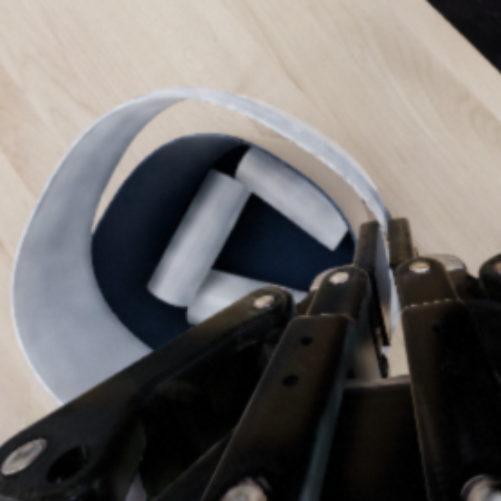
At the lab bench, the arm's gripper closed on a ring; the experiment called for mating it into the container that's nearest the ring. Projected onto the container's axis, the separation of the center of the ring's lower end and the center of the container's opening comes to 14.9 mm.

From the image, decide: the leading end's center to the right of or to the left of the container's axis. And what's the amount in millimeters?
15.0 mm right

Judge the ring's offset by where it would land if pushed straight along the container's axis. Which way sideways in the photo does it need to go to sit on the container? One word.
left

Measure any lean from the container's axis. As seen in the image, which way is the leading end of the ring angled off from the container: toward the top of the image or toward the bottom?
top

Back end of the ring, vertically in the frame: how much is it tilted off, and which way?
10°, down

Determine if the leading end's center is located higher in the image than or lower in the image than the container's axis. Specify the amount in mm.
20.9 mm higher
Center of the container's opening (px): (213, 283)
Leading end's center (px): (233, 246)
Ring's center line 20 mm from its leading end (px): (216, 267)
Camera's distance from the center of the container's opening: 22.0 cm
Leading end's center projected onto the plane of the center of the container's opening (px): (244, 238)
